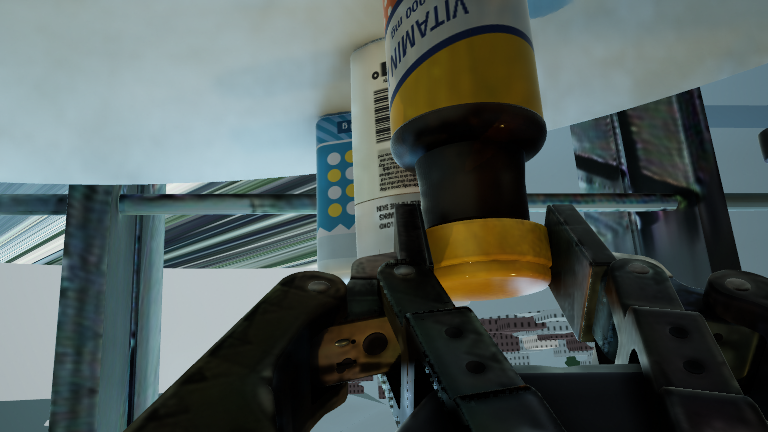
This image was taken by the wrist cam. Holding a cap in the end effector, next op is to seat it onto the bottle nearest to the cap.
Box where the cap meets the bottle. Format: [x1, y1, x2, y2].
[380, 170, 590, 380]
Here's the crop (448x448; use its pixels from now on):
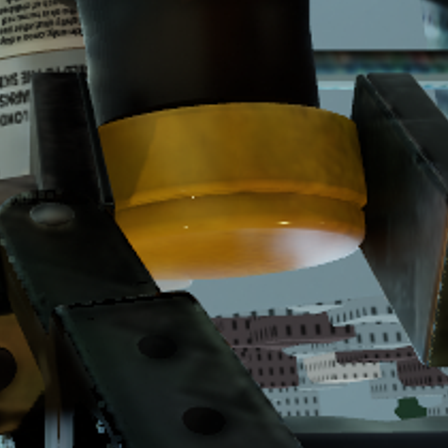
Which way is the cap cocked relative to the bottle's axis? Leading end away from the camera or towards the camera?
away
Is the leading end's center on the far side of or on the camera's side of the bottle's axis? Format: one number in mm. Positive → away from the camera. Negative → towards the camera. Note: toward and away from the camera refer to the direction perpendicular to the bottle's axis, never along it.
-1.6
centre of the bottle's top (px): x=205, y=128
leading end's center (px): x=208, y=147
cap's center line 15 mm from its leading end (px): x=218, y=255
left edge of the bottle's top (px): x=91, y=138
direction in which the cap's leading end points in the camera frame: [-0.04, -0.95, 0.30]
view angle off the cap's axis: 75 deg
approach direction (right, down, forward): [-0.05, -0.96, 0.27]
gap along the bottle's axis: 3.1 mm
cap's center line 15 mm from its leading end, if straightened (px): x=219, y=255
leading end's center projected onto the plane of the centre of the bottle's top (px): x=206, y=125
